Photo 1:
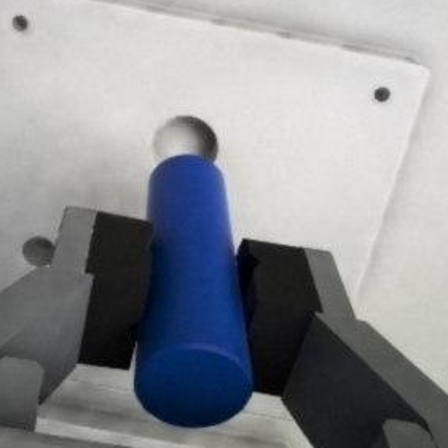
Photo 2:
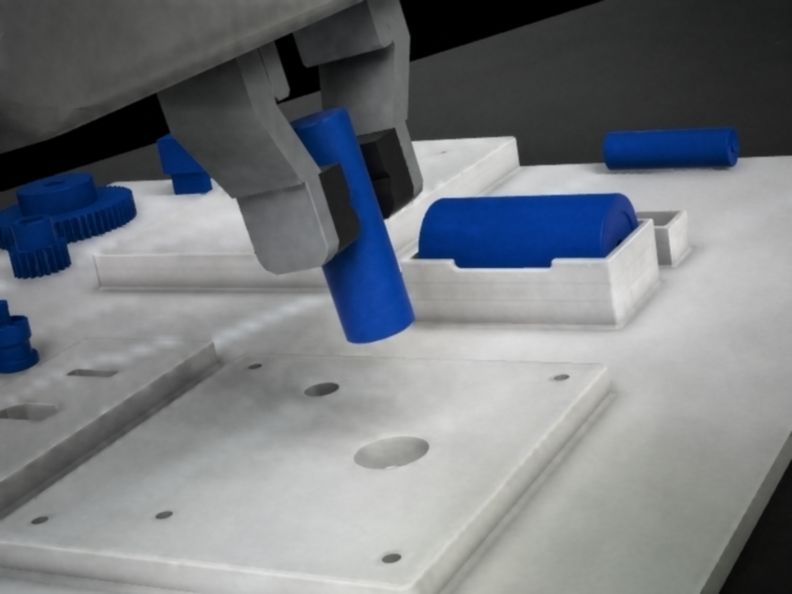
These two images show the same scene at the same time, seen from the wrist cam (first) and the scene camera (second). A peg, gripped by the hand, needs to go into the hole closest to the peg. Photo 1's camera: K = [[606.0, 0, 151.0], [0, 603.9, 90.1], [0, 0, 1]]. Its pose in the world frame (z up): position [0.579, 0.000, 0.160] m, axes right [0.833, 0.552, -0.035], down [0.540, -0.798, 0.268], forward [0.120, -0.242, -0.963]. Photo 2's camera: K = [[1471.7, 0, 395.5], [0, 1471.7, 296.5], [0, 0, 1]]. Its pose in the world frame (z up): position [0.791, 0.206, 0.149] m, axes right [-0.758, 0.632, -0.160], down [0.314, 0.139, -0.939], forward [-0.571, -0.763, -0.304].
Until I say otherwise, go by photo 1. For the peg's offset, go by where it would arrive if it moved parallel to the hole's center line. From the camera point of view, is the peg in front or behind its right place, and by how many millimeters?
In front, 2.8 mm

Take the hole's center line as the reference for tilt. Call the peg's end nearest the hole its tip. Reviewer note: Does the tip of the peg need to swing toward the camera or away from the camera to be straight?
The tip needs to swing 9° away from the camera.

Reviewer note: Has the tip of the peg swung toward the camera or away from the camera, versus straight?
The tip has swung 9° toward the camera.
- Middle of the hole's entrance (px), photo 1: x=183, y=148
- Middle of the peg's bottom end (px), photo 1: x=186, y=186
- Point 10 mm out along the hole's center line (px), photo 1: x=184, y=163
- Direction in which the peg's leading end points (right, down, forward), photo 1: [0.03, -0.41, 0.91]
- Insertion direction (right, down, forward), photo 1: [0.04, -0.27, 0.96]
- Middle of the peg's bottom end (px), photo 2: x=381, y=329
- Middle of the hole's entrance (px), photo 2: x=391, y=451
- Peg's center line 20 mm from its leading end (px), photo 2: x=353, y=245
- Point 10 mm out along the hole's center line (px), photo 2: x=384, y=411
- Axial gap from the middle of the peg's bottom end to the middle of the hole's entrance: 29.5 mm
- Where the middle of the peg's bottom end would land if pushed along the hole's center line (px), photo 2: x=402, y=451
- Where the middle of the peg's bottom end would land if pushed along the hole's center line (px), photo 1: x=184, y=137

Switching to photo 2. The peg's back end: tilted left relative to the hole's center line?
Yes

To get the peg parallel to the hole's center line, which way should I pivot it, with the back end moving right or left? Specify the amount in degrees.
8° right
